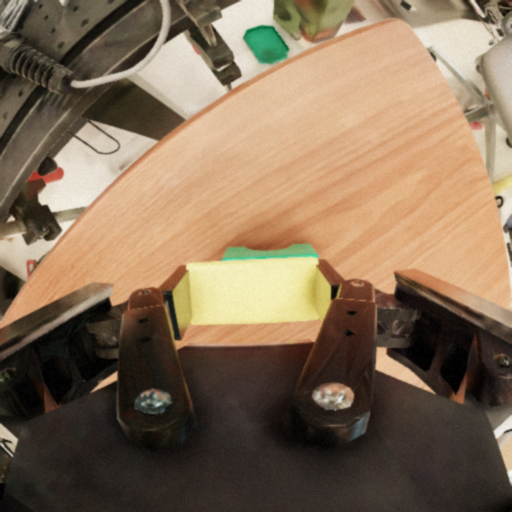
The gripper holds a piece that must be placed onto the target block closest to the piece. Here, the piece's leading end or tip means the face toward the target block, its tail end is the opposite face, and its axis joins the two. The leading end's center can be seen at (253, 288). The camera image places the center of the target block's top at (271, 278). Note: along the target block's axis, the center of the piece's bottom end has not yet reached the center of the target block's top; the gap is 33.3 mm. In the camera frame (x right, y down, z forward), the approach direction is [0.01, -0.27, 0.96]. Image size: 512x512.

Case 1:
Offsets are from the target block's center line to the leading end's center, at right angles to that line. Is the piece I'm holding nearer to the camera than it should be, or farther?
It's nearer than it should be.
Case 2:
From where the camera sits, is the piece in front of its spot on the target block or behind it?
in front
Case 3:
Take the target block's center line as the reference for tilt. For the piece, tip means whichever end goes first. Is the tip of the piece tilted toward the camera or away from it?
away
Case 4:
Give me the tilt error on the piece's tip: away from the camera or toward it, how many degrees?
Away from the camera, 14°
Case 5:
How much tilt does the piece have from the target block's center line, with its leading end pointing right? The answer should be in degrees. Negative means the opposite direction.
-1
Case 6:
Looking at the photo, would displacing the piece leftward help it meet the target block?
No
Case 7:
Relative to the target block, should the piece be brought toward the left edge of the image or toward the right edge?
It should be brought toward the right edge.
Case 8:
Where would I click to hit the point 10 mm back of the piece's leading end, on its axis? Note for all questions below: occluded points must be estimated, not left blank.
(252, 291)
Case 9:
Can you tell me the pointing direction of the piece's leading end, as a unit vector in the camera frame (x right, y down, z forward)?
[0.01, -0.03, 1.00]
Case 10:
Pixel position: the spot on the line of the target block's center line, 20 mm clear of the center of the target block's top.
(272, 291)
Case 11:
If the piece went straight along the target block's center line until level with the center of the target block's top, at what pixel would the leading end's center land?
(254, 267)
